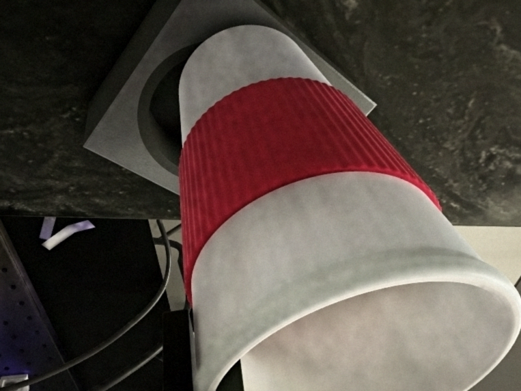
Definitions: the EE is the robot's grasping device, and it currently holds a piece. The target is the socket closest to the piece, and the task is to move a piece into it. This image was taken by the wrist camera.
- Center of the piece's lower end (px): [245, 89]
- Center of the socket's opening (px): [217, 118]
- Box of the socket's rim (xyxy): [148, 51, 282, 175]
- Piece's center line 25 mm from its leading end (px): [255, 115]
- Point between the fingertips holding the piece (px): [200, 331]
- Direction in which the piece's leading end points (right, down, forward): [-0.22, -0.65, 0.72]
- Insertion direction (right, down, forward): [-0.23, -0.57, 0.79]
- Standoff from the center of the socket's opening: 0.0068 m
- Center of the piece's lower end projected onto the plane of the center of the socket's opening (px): [242, 84]

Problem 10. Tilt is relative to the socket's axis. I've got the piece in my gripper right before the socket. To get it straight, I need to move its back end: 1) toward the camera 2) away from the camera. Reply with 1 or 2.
1

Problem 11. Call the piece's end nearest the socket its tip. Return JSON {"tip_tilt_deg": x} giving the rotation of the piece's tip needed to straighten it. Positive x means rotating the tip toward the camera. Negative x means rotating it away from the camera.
{"tip_tilt_deg": -6}

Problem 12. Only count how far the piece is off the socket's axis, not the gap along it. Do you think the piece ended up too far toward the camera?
Yes

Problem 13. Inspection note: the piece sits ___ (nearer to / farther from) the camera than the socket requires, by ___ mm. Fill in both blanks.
Nearer to, 12.3 mm

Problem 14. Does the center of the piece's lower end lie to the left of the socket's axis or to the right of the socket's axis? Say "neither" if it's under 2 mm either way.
Right

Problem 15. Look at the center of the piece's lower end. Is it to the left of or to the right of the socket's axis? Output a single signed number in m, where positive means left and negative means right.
-0.0194
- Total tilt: 6°
